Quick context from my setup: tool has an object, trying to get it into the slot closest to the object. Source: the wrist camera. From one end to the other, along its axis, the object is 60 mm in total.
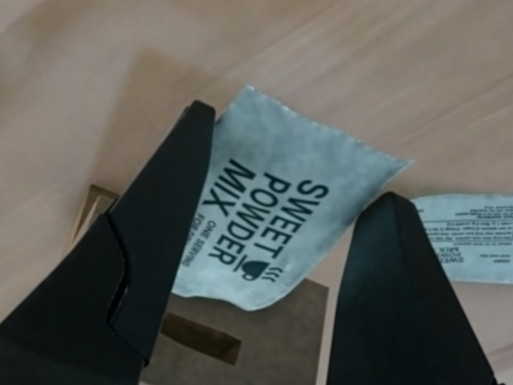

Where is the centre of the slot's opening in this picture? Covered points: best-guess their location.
[172, 325]

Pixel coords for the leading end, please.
[177, 288]

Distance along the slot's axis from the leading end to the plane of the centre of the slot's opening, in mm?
16 mm

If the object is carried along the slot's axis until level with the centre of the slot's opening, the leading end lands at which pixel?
[155, 310]

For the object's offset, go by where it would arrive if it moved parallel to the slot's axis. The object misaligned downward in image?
No

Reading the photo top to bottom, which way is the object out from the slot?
Toward the top

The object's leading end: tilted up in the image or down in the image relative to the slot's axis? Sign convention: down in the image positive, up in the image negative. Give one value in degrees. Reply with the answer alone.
7

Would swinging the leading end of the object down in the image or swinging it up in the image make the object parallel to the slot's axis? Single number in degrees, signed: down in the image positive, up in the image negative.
-7

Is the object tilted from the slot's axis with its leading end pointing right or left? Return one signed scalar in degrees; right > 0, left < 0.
-6

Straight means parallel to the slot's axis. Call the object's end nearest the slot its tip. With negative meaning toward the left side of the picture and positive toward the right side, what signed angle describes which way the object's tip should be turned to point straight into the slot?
+6°
